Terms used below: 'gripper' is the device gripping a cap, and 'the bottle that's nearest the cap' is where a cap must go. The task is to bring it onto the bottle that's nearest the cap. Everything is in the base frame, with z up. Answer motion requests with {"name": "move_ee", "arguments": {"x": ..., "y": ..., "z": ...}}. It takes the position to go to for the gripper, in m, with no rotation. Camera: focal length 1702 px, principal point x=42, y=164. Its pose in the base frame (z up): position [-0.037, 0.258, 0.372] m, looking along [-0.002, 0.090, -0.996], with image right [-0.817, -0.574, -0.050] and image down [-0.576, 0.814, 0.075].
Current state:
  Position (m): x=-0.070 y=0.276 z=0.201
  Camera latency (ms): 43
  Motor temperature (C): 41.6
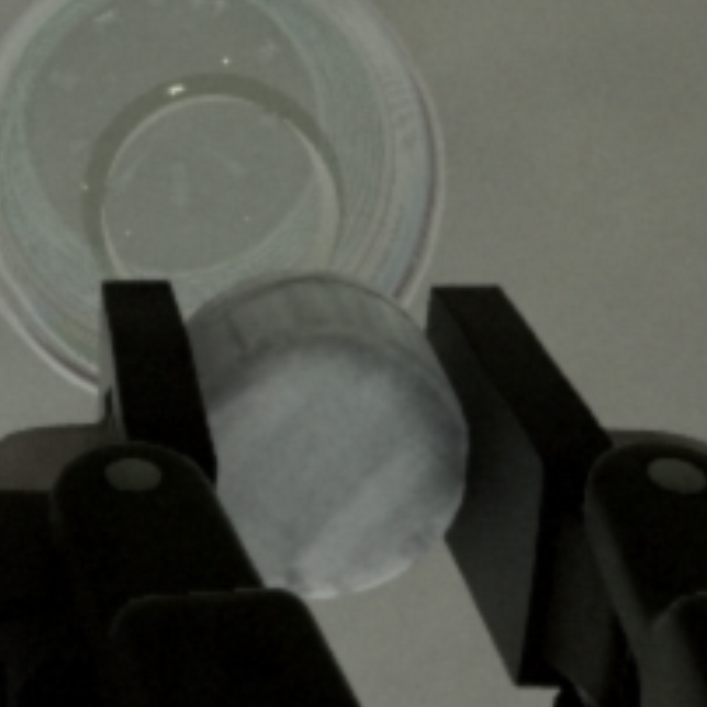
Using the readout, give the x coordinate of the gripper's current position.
-0.070

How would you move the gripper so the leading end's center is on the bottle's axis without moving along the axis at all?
{"name": "move_ee", "arguments": {"x": -0.054, "y": 0.266, "z": 0.201}}
